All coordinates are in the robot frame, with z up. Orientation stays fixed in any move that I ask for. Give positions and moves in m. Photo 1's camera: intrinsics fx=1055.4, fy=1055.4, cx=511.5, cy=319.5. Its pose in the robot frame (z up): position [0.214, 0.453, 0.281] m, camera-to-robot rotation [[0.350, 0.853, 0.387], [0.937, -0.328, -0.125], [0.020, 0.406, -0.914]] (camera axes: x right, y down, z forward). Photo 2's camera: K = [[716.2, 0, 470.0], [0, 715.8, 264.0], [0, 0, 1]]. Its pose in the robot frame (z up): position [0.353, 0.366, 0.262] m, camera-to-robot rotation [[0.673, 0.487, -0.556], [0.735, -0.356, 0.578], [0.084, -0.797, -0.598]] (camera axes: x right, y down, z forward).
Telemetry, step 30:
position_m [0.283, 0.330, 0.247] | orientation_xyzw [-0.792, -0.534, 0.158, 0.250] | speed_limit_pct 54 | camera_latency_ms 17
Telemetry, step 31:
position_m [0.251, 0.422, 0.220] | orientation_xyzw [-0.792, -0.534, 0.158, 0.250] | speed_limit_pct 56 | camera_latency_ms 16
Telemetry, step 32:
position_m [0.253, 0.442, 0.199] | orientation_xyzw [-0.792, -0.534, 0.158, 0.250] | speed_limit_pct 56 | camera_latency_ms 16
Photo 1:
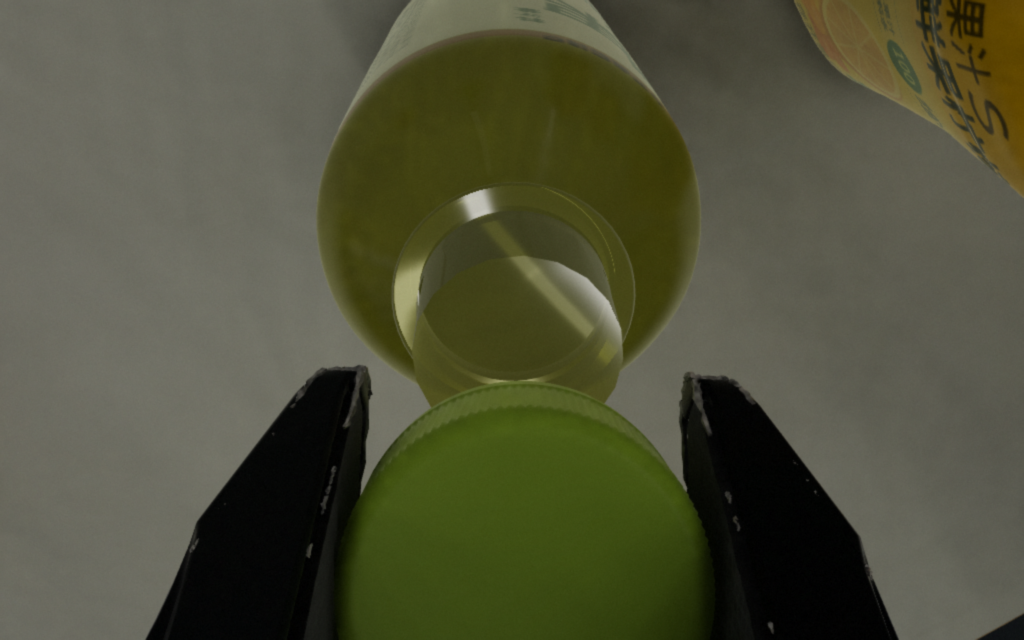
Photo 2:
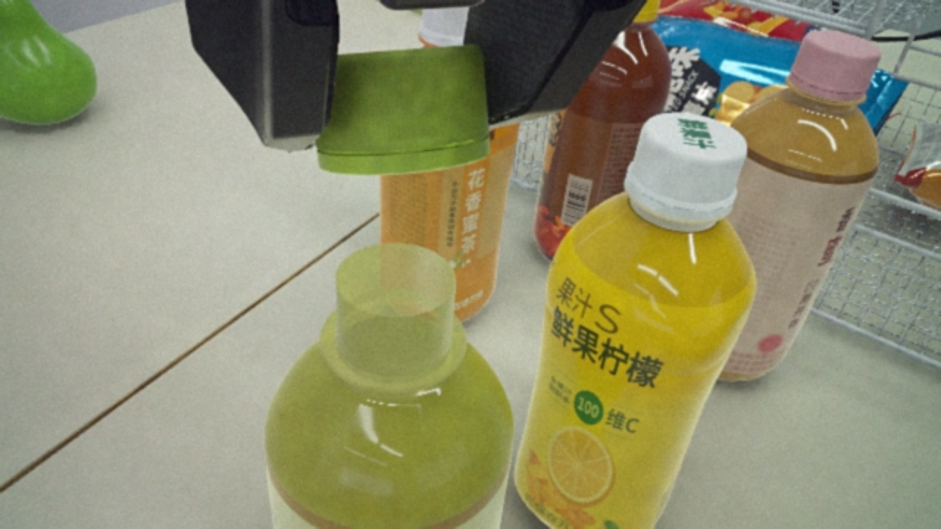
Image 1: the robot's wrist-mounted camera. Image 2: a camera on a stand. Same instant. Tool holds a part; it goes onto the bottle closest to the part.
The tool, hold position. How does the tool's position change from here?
[0.000, 0.000, 0.000]
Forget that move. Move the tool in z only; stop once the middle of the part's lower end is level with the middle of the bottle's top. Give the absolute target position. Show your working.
Now at [0.253, 0.442, 0.199]
Move by [0.000, 0.000, -0.029]
x: 0.253 + 0.000 = 0.253
y: 0.442 + 0.000 = 0.442
z: 0.199 - 0.029 = 0.170
So: [0.253, 0.442, 0.170]
